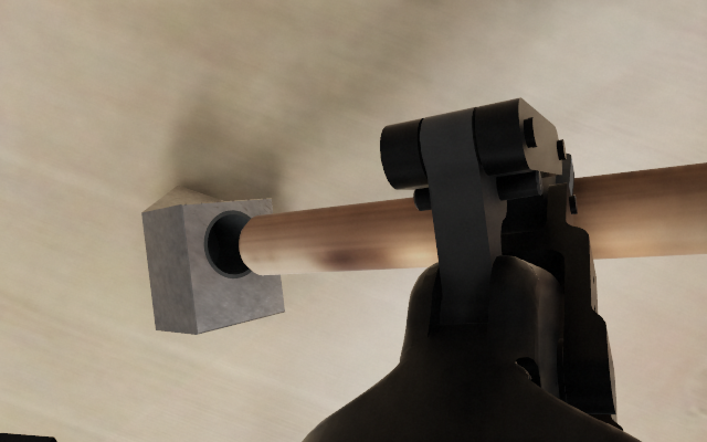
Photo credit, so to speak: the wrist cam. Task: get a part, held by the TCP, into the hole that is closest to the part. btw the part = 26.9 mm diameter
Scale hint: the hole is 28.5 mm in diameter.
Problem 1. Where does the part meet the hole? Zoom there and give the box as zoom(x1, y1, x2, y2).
zoom(110, 50, 440, 380)
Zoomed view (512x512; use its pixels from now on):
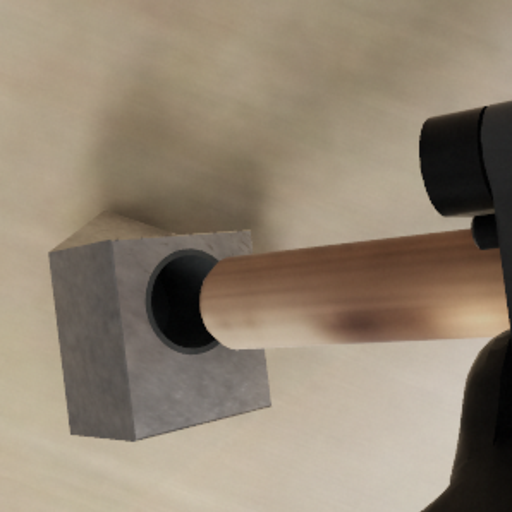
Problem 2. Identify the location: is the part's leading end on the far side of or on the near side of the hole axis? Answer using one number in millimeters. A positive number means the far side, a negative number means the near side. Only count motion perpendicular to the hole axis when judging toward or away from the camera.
0
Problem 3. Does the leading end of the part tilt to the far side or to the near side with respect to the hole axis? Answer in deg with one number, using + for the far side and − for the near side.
-14
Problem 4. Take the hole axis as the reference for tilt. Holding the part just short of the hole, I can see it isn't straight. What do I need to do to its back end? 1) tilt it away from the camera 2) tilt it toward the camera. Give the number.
2
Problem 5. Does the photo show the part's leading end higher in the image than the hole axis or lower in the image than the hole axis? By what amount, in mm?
lower, 2 mm
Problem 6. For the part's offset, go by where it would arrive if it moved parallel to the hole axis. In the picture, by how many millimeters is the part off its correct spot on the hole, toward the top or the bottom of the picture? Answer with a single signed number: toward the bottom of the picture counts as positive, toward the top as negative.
+2 mm
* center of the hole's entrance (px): [192, 301]
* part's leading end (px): [225, 303]
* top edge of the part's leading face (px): [222, 262]
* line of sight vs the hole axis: 33 degrees
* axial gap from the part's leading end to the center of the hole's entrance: 17 mm
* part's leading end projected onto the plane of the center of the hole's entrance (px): [192, 306]
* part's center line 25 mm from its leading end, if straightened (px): [279, 298]
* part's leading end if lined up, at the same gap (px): [226, 298]
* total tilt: 14 degrees
